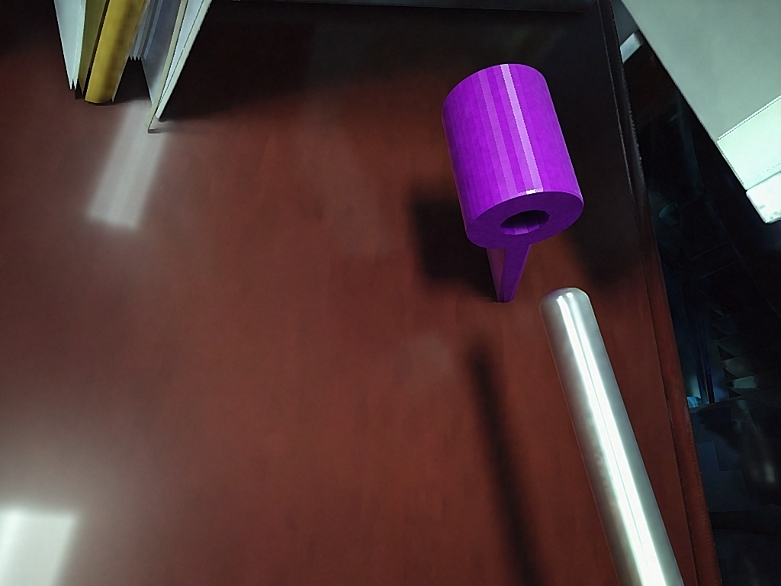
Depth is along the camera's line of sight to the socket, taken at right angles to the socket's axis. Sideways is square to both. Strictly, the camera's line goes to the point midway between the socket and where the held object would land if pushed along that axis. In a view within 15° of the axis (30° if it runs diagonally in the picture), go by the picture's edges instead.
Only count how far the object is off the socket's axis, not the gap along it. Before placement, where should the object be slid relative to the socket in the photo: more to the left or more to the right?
It should be slid more to the left.
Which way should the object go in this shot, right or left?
It should go left.
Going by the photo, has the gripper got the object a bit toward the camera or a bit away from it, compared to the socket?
A bit toward the camera, 2 mm.
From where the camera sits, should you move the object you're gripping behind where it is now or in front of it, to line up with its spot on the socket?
Behind
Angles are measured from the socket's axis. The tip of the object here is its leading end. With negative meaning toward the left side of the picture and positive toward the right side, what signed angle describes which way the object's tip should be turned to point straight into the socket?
+2°
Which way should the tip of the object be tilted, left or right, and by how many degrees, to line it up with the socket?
Right, 2 degrees
